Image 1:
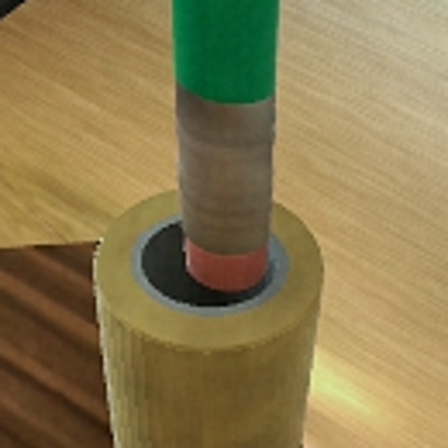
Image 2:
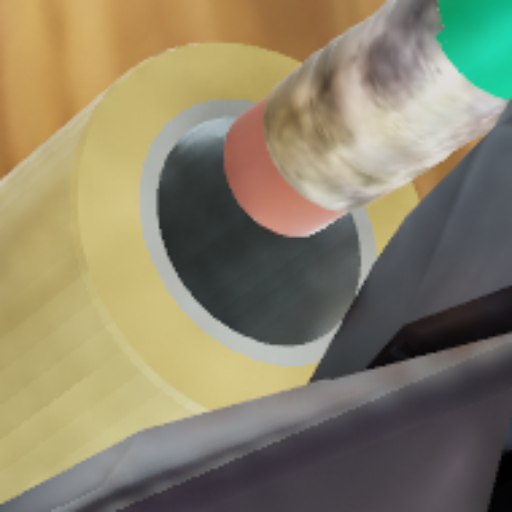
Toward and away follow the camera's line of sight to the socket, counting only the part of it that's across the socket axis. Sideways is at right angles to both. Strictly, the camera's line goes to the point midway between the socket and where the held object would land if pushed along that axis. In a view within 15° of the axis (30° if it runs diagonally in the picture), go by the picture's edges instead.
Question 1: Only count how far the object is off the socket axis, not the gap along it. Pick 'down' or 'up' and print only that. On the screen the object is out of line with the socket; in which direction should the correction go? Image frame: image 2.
down
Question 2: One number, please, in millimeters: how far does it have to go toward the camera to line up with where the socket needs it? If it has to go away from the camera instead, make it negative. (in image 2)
+2.5 mm
